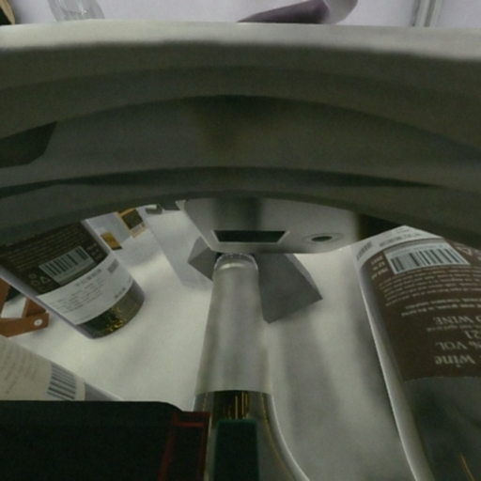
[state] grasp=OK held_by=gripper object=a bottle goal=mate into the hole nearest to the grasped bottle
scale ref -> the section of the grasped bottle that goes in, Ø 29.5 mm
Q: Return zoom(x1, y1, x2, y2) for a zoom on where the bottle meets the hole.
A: zoom(110, 210, 320, 420)
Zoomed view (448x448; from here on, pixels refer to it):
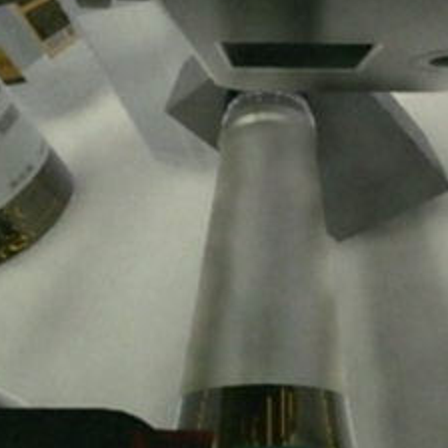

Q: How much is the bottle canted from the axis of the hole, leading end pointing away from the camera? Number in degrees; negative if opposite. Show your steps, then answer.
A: If it were straight, the bottle would be seen about 40° from end-on
It's seen about 46° from end-on
Its tail end leans 46 - 40 = 6° further from the camera, so its leading end points nearer to the camera
Answer: -6
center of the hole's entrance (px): [268, 110]
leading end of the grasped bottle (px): [268, 115]
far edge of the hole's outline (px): [267, 143]
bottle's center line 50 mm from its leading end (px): [265, 287]
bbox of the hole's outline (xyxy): [222, 72, 313, 143]
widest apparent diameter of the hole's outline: 91 px
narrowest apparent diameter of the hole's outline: 71 px
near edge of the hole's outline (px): [268, 72]
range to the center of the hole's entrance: 11.6 cm
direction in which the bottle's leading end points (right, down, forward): [-0.01, -0.61, 0.79]
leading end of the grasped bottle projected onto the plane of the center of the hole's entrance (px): [268, 110]
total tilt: 6°
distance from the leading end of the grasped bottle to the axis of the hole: 0.3 mm
